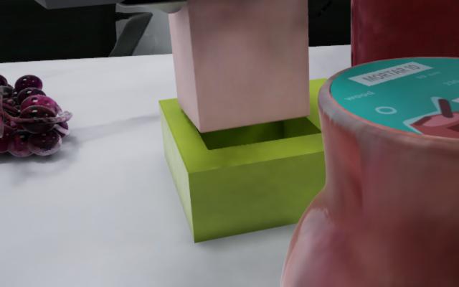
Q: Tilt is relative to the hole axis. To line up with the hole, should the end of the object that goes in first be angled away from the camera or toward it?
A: away
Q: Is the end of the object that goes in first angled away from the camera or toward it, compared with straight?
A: toward
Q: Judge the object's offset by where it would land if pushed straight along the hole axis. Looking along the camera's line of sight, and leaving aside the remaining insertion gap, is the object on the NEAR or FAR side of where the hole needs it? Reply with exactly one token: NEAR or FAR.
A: FAR
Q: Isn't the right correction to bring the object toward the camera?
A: Yes
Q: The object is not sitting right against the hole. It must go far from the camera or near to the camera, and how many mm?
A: Near to the camera, by 4 mm.
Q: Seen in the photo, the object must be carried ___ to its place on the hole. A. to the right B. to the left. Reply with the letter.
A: A
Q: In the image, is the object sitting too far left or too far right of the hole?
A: Left
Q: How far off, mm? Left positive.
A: 5 mm
